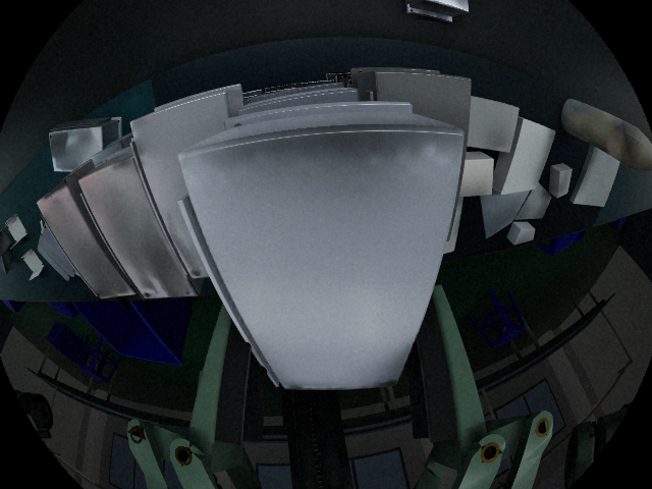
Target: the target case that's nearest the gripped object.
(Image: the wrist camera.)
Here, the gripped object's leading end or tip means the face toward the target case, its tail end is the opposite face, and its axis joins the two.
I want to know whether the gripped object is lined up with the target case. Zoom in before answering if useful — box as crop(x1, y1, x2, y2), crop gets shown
crop(120, 50, 490, 420)
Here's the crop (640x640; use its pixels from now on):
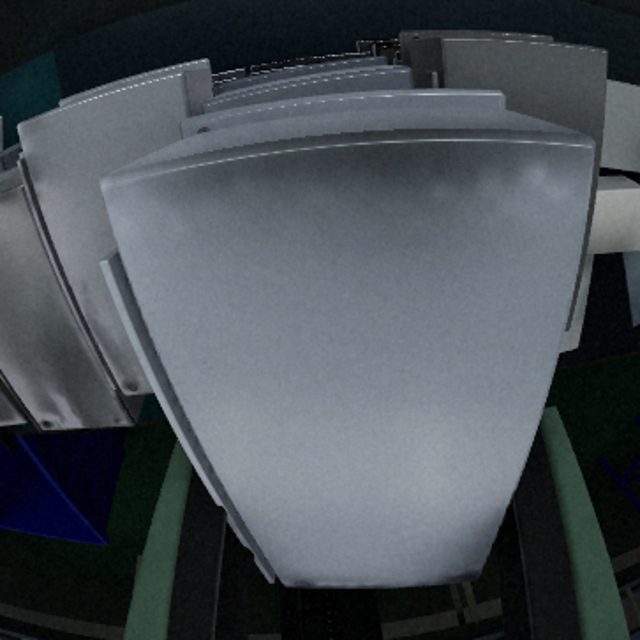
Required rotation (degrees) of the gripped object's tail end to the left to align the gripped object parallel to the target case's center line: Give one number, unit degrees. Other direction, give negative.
-8
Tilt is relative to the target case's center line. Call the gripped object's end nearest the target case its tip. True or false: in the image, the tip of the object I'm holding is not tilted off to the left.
True
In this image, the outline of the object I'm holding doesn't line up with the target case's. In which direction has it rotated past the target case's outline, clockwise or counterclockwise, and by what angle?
Clockwise, 3°.
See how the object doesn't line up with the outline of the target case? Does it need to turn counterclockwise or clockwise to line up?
counterclockwise
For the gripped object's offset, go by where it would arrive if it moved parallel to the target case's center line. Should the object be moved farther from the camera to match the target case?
No
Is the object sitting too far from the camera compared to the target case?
Yes
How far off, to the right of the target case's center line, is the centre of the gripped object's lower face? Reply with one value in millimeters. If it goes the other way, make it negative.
3
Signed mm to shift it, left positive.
3 mm
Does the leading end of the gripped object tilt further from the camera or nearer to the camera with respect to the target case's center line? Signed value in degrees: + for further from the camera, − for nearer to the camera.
4
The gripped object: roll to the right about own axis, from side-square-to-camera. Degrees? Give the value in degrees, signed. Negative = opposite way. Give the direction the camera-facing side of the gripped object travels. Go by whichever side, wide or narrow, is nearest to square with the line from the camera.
-4
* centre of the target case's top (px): (330, 264)
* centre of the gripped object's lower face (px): (362, 368)
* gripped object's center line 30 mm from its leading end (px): (361, 486)
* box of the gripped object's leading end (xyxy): [179, 90, 504, 504]
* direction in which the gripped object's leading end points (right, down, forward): [0.02, -0.58, 0.81]
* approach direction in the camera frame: [-0.12, -0.62, 0.78]
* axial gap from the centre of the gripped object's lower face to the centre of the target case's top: 36 mm
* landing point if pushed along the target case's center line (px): (345, 282)
